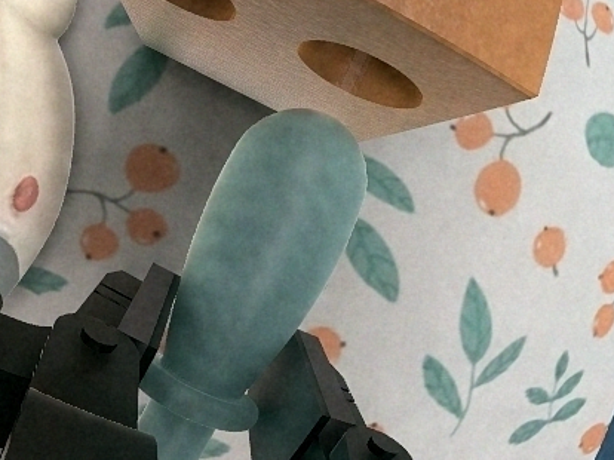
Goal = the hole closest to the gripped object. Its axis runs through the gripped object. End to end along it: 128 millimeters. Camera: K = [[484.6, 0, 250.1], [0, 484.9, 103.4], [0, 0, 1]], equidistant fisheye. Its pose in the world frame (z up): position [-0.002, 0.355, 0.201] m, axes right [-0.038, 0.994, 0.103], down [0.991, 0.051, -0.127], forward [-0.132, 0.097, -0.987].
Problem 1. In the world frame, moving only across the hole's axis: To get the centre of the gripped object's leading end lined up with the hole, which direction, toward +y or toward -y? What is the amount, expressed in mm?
+y, 3.1 mm
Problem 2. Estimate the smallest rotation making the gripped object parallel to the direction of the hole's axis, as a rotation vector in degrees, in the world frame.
[5, 10, 1]
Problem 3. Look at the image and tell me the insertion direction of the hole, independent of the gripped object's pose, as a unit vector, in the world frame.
[-0.91, 0.41, 0.00]
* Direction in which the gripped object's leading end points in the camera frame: [0.43, -0.83, 0.35]
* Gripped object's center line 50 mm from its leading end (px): (228, 322)
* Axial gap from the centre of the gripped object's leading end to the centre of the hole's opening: 12.4 mm
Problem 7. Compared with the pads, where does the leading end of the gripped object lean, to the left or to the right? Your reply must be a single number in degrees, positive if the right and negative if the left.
0
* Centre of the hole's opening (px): (358, 76)
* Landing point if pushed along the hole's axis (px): (345, 70)
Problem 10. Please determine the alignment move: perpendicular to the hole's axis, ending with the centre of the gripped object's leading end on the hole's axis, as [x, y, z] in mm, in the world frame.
[1.4, 3.1, 0.5]
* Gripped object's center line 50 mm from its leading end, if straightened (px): (226, 313)
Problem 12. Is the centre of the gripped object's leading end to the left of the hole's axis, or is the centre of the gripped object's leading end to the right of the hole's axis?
Left
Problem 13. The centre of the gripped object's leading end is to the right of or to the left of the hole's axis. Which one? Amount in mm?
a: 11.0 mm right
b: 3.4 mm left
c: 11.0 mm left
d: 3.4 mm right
b
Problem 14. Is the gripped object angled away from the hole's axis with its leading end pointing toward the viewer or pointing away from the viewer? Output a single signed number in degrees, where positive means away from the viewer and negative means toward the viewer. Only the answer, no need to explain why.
11
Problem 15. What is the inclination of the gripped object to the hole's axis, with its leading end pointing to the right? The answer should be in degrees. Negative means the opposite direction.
-2
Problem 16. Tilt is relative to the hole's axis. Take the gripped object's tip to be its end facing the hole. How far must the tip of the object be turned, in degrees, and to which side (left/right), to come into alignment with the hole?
2 degrees, right
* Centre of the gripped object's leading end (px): (324, 117)
